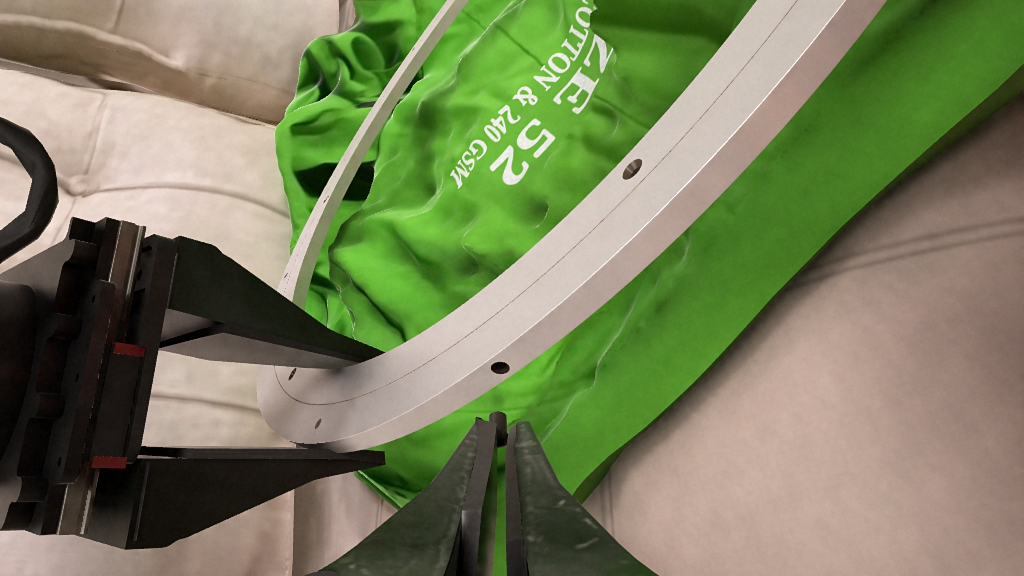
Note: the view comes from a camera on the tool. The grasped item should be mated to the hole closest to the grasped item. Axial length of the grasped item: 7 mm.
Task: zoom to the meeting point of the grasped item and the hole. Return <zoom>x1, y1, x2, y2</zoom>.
<zoom>430, 340, 570, 480</zoom>
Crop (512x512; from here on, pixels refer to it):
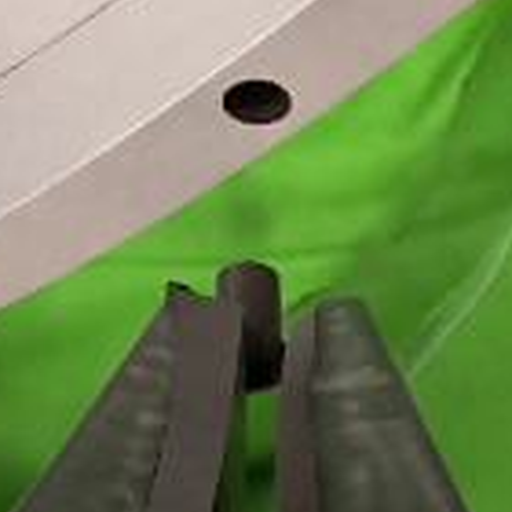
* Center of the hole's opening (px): (257, 102)
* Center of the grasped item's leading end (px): (247, 281)
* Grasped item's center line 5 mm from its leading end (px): (249, 347)
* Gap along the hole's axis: 9.1 mm
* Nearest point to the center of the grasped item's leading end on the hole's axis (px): (251, 216)
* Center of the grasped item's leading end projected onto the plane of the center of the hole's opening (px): (252, 168)

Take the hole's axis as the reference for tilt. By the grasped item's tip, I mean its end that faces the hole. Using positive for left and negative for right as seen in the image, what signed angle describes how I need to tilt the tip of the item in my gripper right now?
-4°

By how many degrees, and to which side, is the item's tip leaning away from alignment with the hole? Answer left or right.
4 degrees, left

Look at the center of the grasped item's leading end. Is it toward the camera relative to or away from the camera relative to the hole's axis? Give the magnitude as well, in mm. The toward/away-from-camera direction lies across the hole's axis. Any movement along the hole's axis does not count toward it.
Away, 6.6 mm

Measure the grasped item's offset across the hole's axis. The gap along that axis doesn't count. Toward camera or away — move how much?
6.6 mm toward the camera.
